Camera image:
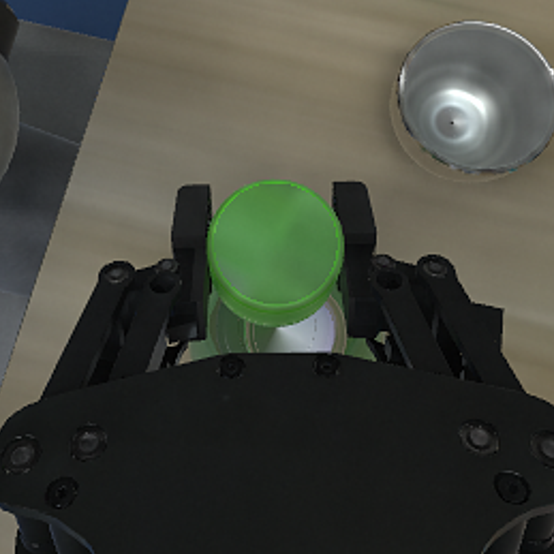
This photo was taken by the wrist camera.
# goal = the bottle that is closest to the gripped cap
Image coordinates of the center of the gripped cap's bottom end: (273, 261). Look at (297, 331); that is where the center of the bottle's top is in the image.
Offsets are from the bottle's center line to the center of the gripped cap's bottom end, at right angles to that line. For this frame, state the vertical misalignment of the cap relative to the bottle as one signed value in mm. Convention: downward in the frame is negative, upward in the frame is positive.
+15.9 mm
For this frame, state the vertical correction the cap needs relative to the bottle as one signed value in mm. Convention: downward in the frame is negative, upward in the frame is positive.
-15.9 mm
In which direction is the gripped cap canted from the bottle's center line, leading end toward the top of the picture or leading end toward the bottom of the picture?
down
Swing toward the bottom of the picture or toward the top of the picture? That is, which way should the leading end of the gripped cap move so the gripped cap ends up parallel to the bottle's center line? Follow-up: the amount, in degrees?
9.3 degrees up
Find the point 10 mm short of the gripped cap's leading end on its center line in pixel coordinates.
(273, 249)
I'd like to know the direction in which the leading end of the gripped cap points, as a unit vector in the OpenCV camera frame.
[0.05, 0.45, 0.89]
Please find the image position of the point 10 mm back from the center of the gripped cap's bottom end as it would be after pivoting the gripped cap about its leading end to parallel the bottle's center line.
(274, 257)
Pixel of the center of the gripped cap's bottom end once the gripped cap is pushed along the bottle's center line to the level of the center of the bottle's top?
(272, 266)
